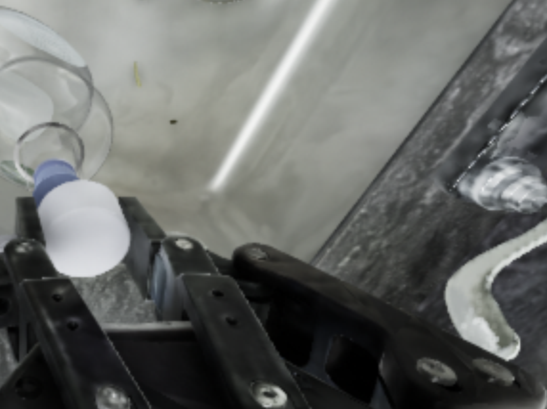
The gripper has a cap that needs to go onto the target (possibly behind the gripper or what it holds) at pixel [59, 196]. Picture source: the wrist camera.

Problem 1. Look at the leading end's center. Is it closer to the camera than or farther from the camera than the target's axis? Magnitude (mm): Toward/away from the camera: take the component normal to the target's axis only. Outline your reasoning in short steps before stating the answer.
Leading end at [77, 215], target at [59, 196]
Gap along the axis ≈ 1.7 mm
Pushed straight on, it lands at [77, 212]
Its miss has a component of 19.6 px farther from the camera
Scale that way ≈ 2.13 px/mm
Offset = 19.6 / 2.13 = 9.2 mm
=> 9.2 mm farther
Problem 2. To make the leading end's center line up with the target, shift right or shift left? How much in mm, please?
4.9 mm left
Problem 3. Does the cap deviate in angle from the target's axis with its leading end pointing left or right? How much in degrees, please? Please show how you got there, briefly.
Leading end at [77, 215]
10 mm back along its center line: [82, 231]
If it were straight, that would be at [82, 231]
The difference has a component of 0.0 px left
At about 2.76 px/mm, that's 0.0 / 2.76 = 0.0 mm
Its tail end leans asin(0.0 / 10) = 0° that way
=> 0 deg
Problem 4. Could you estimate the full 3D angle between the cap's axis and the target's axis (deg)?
1
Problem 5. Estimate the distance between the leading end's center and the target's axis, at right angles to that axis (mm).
10.4
